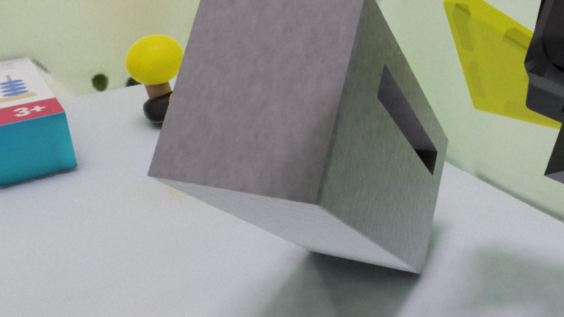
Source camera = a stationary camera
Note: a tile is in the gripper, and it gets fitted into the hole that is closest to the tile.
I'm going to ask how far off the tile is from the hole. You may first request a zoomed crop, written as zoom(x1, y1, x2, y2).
zoom(314, 0, 564, 250)
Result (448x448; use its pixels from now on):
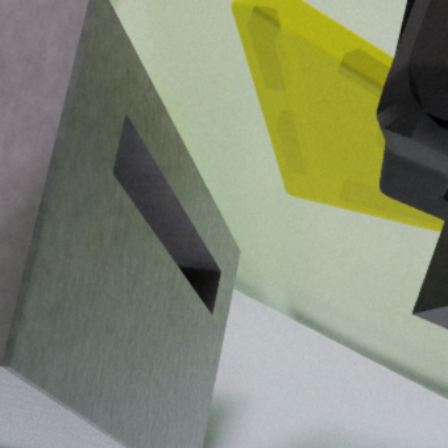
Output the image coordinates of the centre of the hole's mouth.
(176, 230)
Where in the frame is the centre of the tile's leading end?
(267, 101)
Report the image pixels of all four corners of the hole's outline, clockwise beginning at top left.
(125, 112), (221, 271), (212, 315), (112, 172)
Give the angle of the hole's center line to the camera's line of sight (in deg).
74.5
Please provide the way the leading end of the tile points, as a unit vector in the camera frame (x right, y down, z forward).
[-0.84, -0.28, 0.47]
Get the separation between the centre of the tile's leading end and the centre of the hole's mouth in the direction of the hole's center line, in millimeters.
13.1
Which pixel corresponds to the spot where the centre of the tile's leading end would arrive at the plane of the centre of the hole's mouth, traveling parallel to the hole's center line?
(190, 97)
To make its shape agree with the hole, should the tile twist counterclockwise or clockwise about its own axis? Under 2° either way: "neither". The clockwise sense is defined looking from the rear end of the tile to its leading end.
neither
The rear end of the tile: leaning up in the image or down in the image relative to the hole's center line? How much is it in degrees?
9.0° down
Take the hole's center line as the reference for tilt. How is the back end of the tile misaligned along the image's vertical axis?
Tilted down
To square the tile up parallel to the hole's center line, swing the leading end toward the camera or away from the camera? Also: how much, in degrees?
2.5° toward
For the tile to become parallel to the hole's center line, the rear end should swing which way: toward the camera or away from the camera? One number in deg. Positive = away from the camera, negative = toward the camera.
2.5
